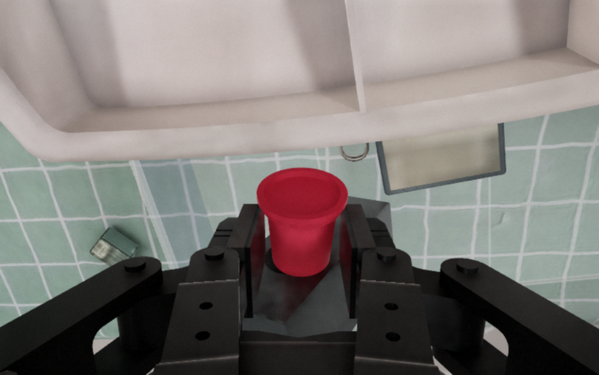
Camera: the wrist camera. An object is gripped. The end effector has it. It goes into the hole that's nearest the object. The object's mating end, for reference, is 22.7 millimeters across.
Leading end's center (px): [301, 260]
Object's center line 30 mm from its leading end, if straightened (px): [287, 187]
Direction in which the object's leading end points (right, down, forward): [-0.01, 0.83, 0.56]
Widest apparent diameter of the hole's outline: 63 px
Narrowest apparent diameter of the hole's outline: 36 px
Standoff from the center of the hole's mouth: 2 mm
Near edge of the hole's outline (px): [298, 273]
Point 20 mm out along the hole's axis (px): [286, 208]
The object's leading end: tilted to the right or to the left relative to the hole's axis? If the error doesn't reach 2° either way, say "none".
Left
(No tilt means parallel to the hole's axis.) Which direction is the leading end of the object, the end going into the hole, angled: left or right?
left
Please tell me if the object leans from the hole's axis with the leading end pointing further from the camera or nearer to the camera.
Further
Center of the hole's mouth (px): [295, 254]
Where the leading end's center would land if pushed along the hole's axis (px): [301, 264]
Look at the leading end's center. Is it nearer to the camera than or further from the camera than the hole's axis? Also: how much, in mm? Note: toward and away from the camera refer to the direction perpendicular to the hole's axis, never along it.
Nearer, 7 mm
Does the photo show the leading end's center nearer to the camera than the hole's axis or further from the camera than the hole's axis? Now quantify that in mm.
Nearer, 7 mm
